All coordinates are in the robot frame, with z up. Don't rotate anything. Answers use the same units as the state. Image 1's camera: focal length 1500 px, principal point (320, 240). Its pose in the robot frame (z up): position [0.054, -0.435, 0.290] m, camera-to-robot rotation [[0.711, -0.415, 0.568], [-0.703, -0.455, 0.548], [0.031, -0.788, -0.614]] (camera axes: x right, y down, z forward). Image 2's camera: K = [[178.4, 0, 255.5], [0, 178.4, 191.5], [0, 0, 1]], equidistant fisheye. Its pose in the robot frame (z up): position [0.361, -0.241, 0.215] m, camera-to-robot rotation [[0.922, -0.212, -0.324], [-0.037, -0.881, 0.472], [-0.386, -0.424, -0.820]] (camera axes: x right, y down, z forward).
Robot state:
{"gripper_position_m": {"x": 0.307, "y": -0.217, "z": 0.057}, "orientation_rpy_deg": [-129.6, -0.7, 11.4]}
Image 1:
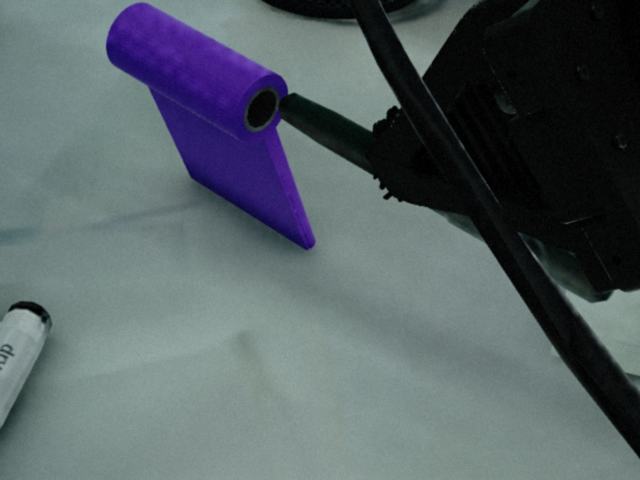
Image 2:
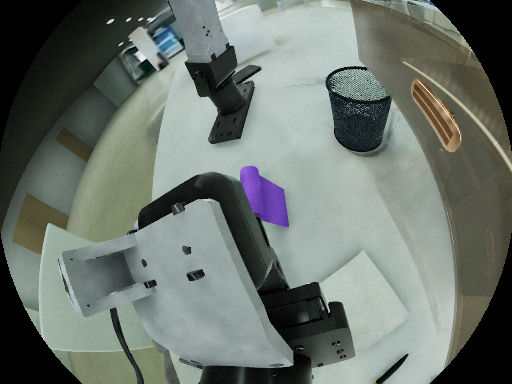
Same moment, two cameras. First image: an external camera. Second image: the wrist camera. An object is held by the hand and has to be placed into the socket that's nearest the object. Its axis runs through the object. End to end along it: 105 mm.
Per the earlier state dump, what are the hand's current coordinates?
{"x": 0.307, "y": -0.217, "z": 0.057}
